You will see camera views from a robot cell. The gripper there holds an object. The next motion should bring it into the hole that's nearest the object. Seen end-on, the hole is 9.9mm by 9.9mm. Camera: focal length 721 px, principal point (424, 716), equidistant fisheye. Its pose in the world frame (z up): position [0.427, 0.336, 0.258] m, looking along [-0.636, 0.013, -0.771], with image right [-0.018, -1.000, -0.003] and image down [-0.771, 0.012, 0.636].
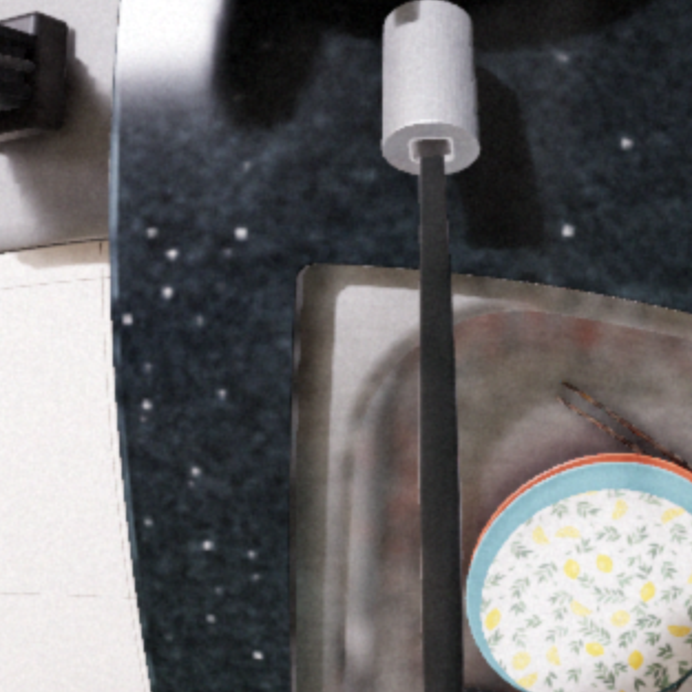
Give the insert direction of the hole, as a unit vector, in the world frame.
[0.84, 0.00, -0.54]
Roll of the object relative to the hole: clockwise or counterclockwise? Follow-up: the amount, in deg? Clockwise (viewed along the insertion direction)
Unclear from this view: somewhere between 6 deg clockwise and 35 deg counterclockwise. A closer look or another angle would help.
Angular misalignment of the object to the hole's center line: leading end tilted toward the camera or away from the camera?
away
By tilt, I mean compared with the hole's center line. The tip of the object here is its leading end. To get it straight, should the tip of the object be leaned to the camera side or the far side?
Lean it 30° to the camera side.
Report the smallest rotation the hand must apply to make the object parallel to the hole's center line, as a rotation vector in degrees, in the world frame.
[0, -30, 0]
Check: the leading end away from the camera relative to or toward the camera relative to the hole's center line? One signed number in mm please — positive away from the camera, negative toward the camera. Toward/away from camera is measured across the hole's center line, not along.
-9.5
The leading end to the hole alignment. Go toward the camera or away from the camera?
away
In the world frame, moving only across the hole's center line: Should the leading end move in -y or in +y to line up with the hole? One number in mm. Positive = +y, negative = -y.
0.1
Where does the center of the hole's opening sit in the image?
(431, 150)
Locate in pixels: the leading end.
(432, 164)
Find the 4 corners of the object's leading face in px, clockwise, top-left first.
(419, 155), (443, 153), (445, 173), (421, 175)
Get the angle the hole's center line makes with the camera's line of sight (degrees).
52
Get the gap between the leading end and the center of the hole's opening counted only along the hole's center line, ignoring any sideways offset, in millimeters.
12.4
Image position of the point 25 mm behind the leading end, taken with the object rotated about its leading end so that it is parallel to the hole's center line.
(434, 246)
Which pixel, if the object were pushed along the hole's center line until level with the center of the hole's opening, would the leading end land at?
(431, 128)
